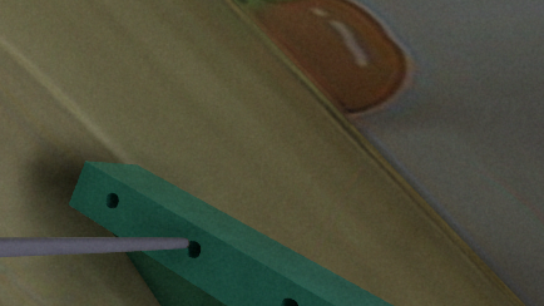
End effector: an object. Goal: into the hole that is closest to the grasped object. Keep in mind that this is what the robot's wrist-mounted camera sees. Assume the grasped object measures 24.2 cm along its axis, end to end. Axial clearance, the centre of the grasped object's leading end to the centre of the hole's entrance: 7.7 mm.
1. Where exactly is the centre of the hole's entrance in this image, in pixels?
(193, 249)

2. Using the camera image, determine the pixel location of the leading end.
(185, 243)

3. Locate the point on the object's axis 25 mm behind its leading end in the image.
(145, 244)

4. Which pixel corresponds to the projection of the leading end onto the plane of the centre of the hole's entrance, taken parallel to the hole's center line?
(197, 242)

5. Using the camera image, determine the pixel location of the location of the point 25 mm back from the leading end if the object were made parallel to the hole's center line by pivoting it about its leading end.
(144, 243)

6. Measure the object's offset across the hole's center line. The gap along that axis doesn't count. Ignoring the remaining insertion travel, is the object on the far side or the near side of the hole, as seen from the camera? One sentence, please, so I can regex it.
It is on the near side.

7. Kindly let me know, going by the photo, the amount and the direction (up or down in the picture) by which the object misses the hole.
Up, 2.5 mm

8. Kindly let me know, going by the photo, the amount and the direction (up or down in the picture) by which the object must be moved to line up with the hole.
Down, 2.5 mm

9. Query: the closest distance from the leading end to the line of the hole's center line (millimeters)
3.1
